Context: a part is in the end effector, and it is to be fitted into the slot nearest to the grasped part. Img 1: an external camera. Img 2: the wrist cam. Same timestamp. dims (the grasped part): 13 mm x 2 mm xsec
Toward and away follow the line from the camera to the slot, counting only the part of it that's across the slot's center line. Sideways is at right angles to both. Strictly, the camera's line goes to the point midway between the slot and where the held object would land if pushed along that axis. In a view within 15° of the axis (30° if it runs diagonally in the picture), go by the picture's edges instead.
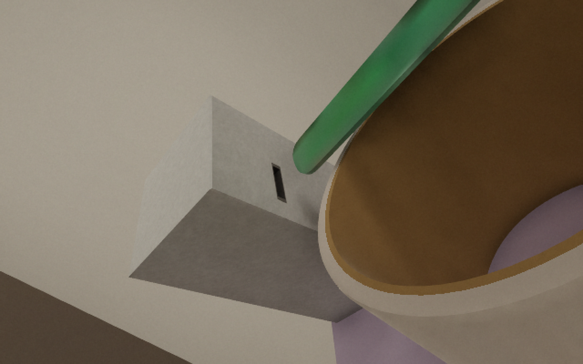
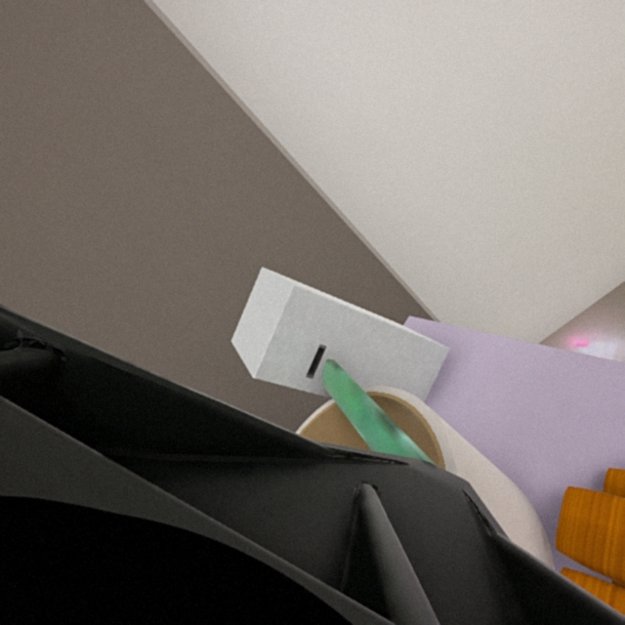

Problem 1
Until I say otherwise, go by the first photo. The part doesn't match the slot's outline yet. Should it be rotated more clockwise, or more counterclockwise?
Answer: It should be rotated more clockwise.
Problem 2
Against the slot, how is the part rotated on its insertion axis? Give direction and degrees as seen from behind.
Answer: Anticlockwise 13°
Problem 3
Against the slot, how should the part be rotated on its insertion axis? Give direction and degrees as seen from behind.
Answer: Clockwise 13°
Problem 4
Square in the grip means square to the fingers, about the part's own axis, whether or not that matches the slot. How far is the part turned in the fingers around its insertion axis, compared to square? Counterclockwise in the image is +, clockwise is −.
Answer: 10°
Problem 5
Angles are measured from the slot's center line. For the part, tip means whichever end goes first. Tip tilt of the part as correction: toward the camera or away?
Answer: As correction, the tip should be tilted 5° toward the camera.
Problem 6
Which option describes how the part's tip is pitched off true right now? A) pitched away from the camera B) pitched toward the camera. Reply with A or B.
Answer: A
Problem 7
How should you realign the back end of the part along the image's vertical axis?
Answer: Tilt it down
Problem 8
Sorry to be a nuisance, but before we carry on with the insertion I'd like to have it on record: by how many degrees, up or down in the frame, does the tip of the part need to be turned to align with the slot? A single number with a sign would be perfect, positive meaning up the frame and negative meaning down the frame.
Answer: +4°
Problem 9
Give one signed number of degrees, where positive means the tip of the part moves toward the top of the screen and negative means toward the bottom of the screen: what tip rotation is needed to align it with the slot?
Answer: 4
